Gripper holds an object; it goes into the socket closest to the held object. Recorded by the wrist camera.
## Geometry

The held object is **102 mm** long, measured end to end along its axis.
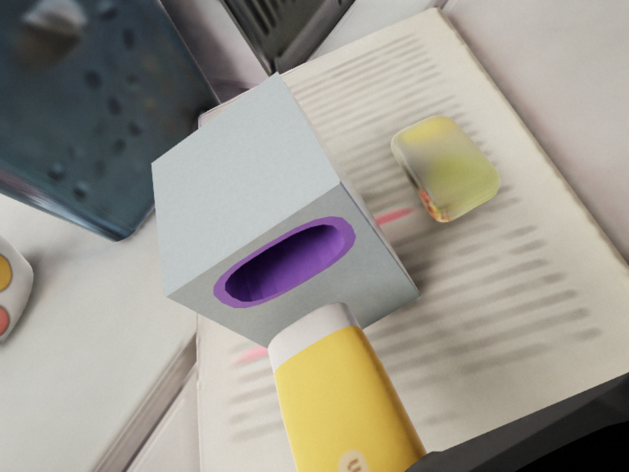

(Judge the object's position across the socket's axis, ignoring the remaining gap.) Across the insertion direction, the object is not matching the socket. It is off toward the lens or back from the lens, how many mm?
Back from the lens, 19.3 mm.
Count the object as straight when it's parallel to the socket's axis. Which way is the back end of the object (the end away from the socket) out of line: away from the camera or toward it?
Toward it
